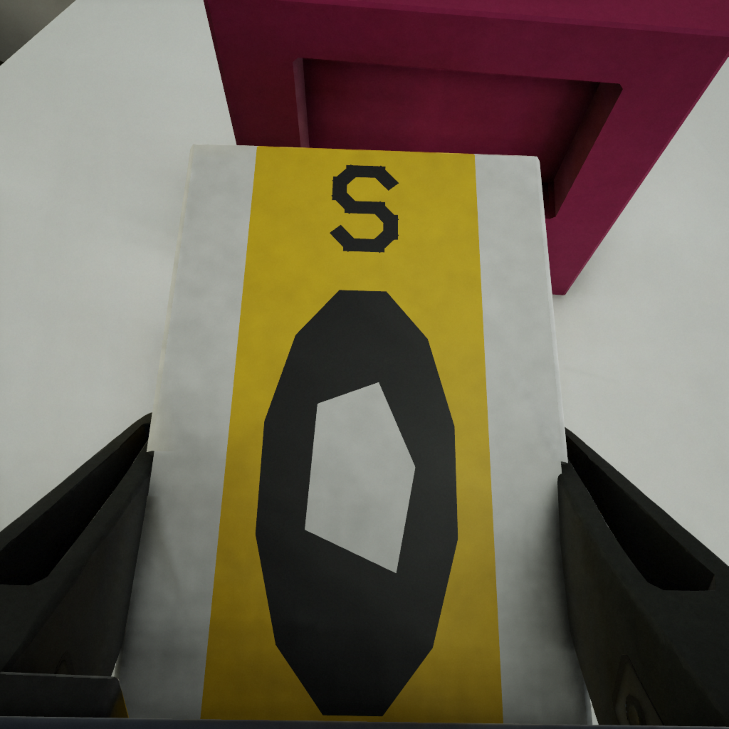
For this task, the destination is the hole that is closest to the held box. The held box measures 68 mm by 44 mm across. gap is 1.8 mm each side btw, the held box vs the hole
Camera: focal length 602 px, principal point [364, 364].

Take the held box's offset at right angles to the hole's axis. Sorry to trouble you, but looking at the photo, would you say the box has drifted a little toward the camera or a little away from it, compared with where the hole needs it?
toward
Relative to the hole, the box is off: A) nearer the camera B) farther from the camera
A
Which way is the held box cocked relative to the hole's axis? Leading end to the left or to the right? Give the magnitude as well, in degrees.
left, 3°
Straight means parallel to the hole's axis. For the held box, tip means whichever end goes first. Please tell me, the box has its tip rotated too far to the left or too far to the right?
Too far to the left.
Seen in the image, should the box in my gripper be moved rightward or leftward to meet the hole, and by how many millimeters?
Rightward, 17.8 mm
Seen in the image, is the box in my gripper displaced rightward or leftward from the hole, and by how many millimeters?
Leftward, 17.8 mm
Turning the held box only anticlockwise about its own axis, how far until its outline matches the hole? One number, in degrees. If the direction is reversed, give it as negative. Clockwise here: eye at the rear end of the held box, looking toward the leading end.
0
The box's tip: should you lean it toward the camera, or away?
away
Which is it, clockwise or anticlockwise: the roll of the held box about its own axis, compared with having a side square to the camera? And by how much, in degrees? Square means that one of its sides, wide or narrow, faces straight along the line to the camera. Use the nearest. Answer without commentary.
clockwise, 1°
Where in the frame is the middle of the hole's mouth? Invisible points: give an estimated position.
[442, 149]
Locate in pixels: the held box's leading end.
[363, 211]
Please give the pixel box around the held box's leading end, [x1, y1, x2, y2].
[189, 139, 541, 264]
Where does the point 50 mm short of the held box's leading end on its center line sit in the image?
[357, 425]
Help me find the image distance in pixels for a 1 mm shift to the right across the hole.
4.0
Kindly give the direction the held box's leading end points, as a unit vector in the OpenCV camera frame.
[0.02, -0.94, 0.34]
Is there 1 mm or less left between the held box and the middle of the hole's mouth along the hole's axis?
no
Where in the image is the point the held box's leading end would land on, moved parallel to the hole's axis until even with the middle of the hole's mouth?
[370, 129]
